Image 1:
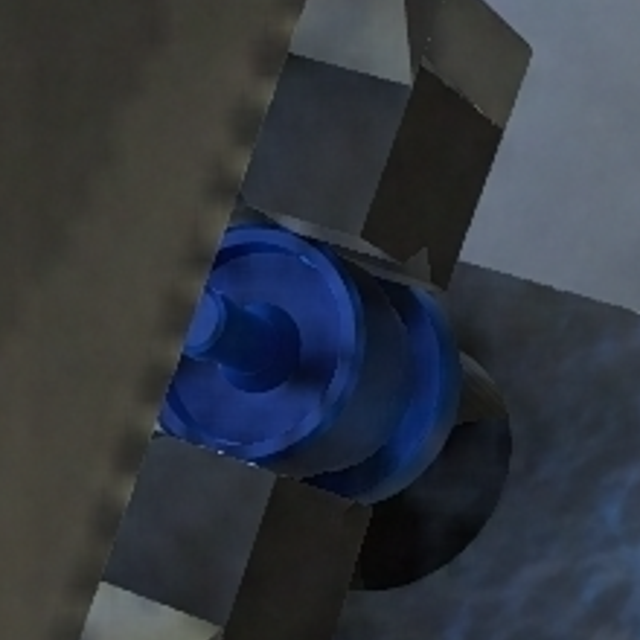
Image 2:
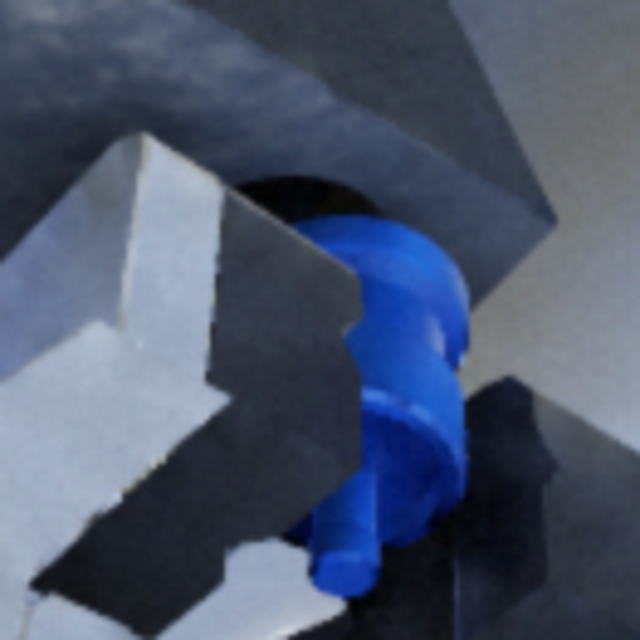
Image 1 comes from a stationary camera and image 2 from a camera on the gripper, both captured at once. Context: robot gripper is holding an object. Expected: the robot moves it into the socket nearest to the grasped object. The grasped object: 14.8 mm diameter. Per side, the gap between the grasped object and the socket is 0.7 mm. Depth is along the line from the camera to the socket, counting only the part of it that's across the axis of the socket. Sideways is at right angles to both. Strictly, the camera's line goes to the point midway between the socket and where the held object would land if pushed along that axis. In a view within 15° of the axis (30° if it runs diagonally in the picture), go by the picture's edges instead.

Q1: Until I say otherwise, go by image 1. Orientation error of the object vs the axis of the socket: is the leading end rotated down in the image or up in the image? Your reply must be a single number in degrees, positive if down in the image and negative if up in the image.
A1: -7
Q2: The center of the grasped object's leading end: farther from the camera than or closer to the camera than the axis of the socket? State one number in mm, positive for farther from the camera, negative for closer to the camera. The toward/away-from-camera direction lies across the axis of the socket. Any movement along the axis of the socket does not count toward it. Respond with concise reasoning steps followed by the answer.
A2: Image 1: leading end at [348, 386], socket at [386, 462]
Image 2: leading end at [349, 301], socket at [276, 278]
Let g be the gap along the axis, d the offset away from image 1's camera, and s the offset downward in image 1
s ≈ -1.9 mm
In image 1 it looks 4.7 mm out along the axis: 0.54 g + 0.84 d + 0.01 s = 4.7
In image 2 it looks 2.7 mm out along the axis: 0.67 g - 0.24 d - 0.71 s = 2.7
Solving: g = 3.3 mm, d = 3.5 mm
Answer: 3.5
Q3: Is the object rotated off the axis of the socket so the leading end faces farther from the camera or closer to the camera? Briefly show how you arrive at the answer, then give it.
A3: Leading end at [348, 386]
20 mm back along its center line: [213, 325]
If it were straight, that would be at [191, 246]
The difference has a component of 61.8 px closer to the camera
At about 14.71 px/mm, that's 61.8 / 14.71 = 4.2 mm
Its tail end leans asin(4.2 / 20) = 12° that way, so its leading end points farther from the camera
Answer: farther
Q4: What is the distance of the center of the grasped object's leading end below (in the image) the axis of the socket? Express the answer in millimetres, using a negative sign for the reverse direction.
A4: -1.9
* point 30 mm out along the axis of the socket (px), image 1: [144, 254]
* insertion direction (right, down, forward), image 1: [0.45, 0.42, 0.79]
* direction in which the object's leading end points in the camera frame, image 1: [0.38, 0.22, 0.90]
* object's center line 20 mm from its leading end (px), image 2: [343, 547]
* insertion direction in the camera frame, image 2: [-0.24, -0.64, 0.73]
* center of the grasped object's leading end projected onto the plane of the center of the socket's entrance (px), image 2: [337, 268]
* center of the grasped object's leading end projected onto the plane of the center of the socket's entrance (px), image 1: [371, 407]
